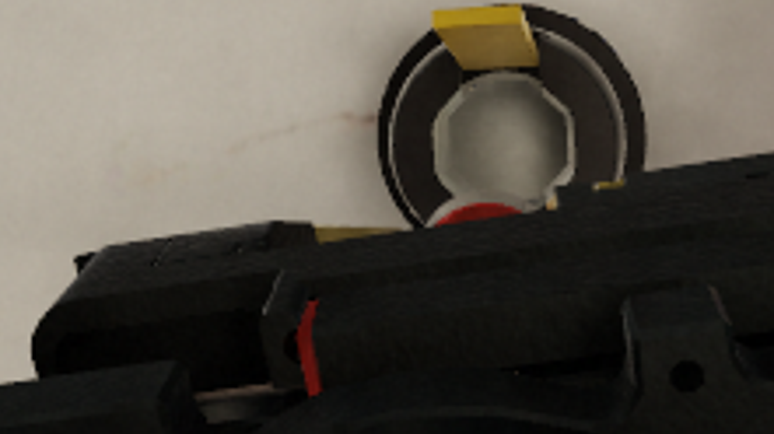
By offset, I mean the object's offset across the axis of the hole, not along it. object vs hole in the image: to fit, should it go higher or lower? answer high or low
high

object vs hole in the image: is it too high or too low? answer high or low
low

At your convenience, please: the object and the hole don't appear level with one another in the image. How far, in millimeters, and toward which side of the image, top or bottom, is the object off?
Toward the bottom, 12.0 mm
